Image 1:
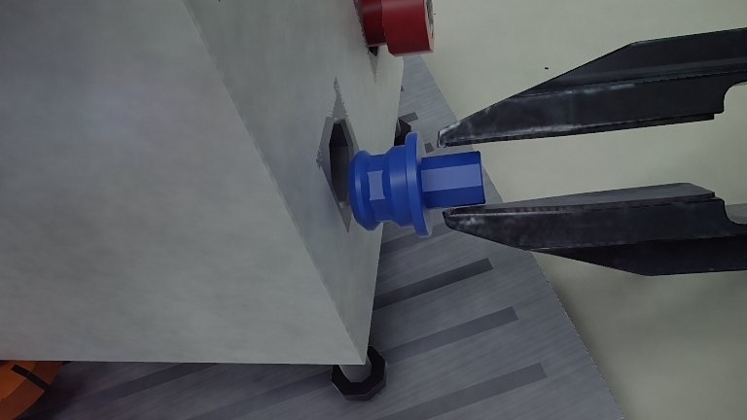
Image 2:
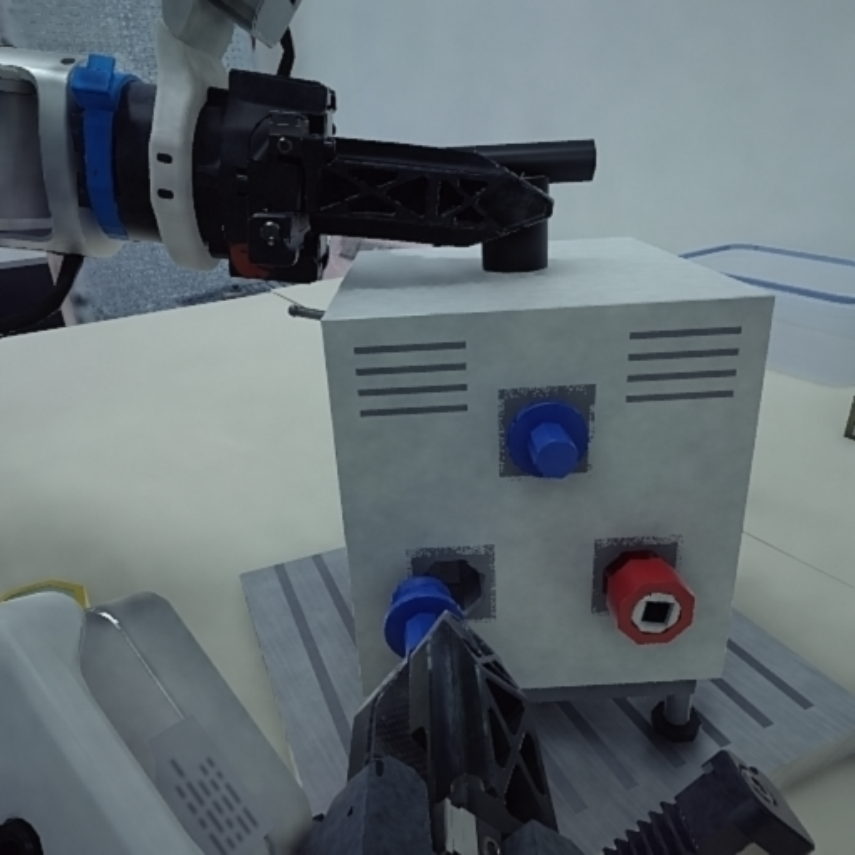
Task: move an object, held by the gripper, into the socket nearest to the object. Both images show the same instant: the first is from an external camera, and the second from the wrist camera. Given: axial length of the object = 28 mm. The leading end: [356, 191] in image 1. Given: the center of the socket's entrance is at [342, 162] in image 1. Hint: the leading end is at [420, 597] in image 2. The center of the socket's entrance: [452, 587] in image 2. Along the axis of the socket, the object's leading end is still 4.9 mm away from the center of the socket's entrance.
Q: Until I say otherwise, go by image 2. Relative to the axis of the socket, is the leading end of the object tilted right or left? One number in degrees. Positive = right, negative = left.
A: -4
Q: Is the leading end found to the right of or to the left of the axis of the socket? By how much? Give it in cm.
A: 1.0 cm left
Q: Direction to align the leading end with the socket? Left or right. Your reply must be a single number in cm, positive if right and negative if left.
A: +1.0
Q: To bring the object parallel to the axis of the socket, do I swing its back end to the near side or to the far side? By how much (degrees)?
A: 1° to the far side
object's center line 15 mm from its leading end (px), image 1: [422, 184]
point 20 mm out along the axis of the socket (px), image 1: [426, 156]
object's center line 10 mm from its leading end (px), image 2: [423, 617]
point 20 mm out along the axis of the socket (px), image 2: [455, 629]
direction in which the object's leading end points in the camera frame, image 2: [-0.08, -0.36, 0.93]
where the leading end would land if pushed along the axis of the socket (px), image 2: [420, 588]
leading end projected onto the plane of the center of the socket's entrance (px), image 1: [335, 192]
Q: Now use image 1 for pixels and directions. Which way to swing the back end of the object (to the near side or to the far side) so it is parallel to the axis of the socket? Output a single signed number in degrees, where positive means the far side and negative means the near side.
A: -2
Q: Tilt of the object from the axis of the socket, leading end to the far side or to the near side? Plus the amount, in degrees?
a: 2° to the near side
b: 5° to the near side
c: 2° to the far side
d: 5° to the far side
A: a
